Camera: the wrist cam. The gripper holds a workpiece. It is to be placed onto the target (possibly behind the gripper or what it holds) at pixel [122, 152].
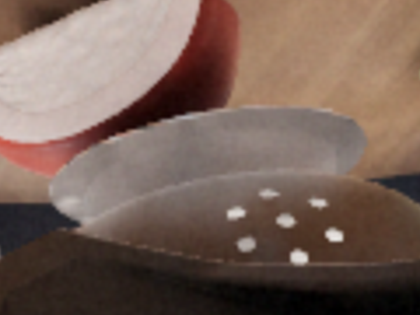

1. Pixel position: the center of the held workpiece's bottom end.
(209, 174)
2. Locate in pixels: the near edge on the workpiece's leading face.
(194, 109)
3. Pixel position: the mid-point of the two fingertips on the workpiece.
(49, 261)
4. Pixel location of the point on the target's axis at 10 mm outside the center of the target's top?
(135, 195)
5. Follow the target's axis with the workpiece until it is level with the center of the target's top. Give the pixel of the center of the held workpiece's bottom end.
(190, 122)
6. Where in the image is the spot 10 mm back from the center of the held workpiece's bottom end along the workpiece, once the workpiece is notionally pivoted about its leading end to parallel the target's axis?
(225, 220)
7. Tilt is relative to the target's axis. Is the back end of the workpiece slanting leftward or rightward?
It slants leftward.
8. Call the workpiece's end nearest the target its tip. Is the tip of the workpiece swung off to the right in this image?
Yes.
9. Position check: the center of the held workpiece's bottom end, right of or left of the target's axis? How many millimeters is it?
14.7 mm right
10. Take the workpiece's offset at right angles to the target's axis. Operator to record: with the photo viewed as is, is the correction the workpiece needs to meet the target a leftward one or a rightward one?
Leftward
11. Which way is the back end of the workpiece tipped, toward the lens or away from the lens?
Away from the lens
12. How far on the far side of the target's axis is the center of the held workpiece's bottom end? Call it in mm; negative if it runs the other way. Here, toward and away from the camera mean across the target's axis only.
-3.5
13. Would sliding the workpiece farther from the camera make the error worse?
No
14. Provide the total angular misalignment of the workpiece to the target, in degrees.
9
